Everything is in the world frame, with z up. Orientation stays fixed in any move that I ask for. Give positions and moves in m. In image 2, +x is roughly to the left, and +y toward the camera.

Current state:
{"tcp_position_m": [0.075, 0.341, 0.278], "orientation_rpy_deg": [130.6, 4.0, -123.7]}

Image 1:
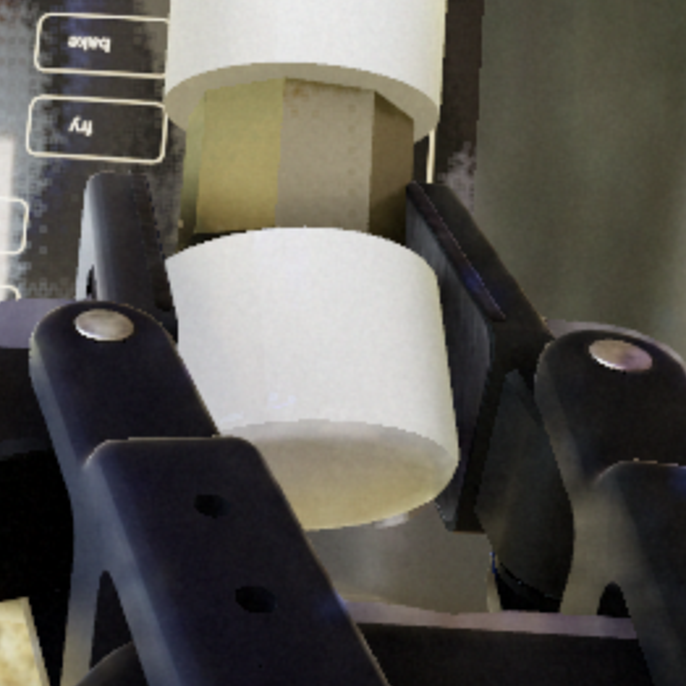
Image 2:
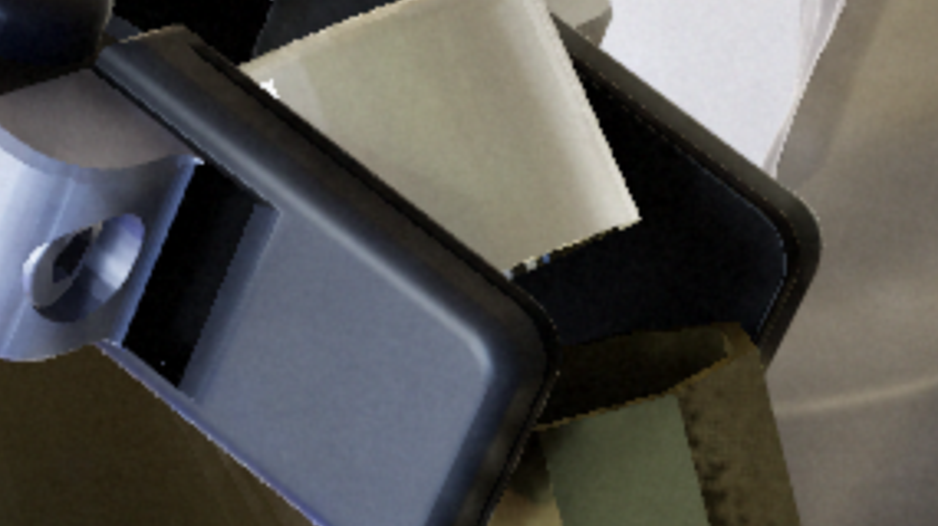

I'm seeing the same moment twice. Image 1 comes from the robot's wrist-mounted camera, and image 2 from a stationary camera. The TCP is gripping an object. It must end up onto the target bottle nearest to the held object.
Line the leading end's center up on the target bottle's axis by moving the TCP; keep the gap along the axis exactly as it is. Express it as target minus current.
[-0.009, 0.003, 0.000]

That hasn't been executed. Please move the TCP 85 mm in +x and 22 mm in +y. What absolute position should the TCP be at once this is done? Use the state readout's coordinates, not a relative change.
[0.160, 0.363, 0.278]

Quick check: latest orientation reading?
[130.6, 4.0, -123.7]
